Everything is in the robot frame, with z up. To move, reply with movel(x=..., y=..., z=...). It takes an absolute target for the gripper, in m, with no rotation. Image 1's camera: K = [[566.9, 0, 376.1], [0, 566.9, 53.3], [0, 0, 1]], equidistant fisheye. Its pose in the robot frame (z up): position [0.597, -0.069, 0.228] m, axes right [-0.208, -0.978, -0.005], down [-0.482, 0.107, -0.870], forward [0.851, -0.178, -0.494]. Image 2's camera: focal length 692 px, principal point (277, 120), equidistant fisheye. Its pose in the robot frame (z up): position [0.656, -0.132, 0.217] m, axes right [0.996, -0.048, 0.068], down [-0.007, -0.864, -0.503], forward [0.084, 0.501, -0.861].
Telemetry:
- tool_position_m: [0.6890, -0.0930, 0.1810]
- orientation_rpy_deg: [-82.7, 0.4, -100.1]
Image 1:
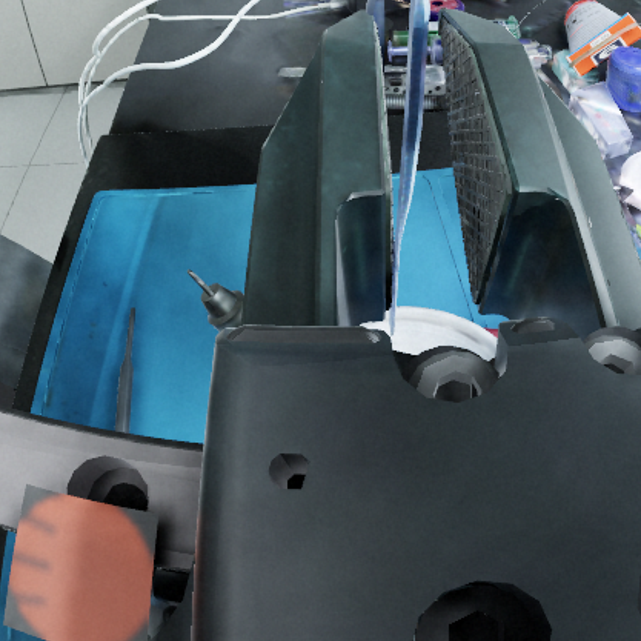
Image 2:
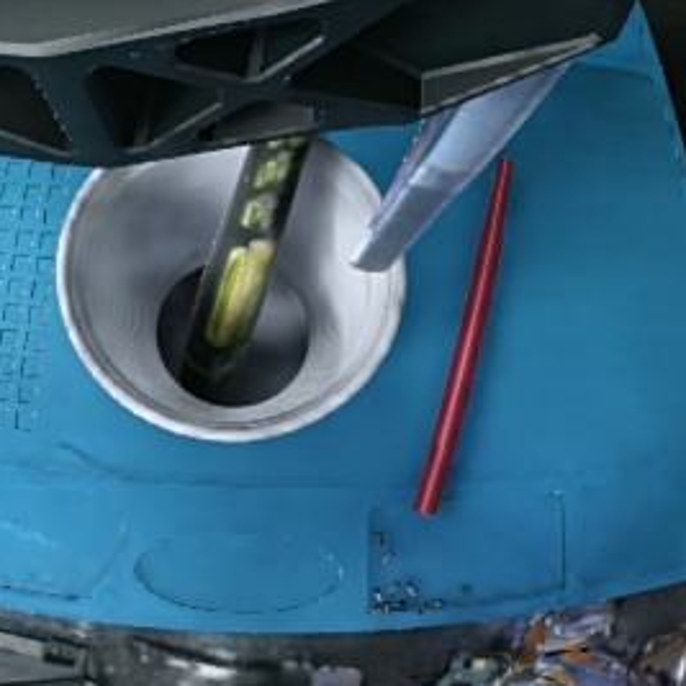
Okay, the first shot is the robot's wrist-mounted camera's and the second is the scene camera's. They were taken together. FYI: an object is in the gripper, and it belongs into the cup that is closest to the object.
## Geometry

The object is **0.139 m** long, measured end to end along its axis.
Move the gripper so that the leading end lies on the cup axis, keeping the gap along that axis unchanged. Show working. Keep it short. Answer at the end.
Now at [0.6890, -0.0930, 0.1810]
Move by [-0.0269, 0.0030, 0.0000]
x: 0.6890 - 0.0269 = 0.6621
y: -0.0930 + 0.0030 = -0.0900
z: 0.1810 + 0.0000 = 0.1810
Answer: movel(x=0.6621, y=-0.0900, z=0.1810)

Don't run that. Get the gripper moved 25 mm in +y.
movel(x=0.6890, y=-0.0680, z=0.1810)
